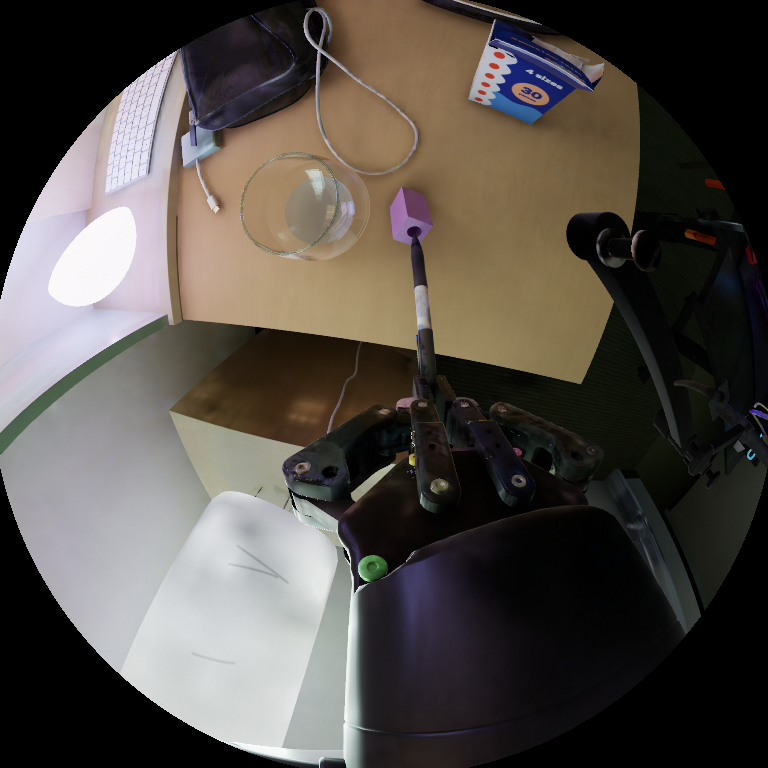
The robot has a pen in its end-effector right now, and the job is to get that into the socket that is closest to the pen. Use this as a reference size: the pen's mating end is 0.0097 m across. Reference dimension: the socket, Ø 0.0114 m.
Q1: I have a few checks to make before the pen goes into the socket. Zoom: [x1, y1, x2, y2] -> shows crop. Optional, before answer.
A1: [350, 190, 450, 290]
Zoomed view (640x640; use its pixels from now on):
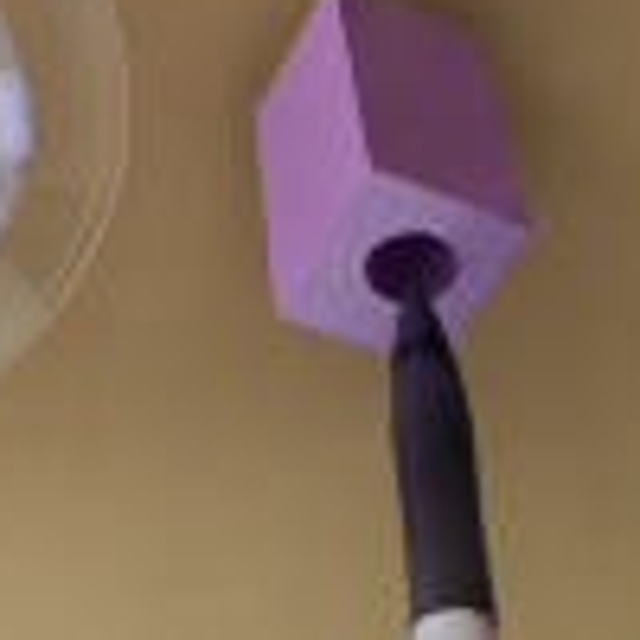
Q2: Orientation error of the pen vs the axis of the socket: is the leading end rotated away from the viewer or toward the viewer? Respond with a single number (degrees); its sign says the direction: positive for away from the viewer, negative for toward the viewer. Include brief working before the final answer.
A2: If it were straight, the pen would be seen about 38° from end-on
It's seen about 49° from end-on
Its rear end leans 49 - 38 = 11° away from the viewer, so its leading end points toward the viewer
Answer: -11
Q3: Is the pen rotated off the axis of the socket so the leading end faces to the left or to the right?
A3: right
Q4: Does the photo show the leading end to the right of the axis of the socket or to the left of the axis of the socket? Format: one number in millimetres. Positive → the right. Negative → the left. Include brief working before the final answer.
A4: Leading end at (412, 281), socket at (412, 268)
Gap along the axis ≈ 2.2 mm
Pushed straight in, it lands at (410, 270)
Its miss has a component of 2.1 px to the left
Scale that way ≈ 8.26 px/mm
Offset = 2.1 / 8.26 = 0.3 mm
Answer: -0.3
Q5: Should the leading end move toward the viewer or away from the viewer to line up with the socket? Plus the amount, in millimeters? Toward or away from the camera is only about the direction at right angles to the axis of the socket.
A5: 0.3 mm toward
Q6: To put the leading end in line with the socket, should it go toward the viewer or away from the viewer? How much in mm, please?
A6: 0.3 mm toward
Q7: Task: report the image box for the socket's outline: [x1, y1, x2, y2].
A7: [364, 231, 459, 304]
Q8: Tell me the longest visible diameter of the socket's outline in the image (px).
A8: 94
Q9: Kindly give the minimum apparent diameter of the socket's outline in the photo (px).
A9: 72
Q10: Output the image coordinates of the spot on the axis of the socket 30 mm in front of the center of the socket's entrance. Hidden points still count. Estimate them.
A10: (441, 427)
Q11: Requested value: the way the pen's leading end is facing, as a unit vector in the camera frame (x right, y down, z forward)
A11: [-0.04, -0.98, 0.17]
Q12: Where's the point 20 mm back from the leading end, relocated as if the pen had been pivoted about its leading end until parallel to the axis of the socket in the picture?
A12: (431, 384)
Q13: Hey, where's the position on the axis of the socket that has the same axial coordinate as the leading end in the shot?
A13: (414, 279)
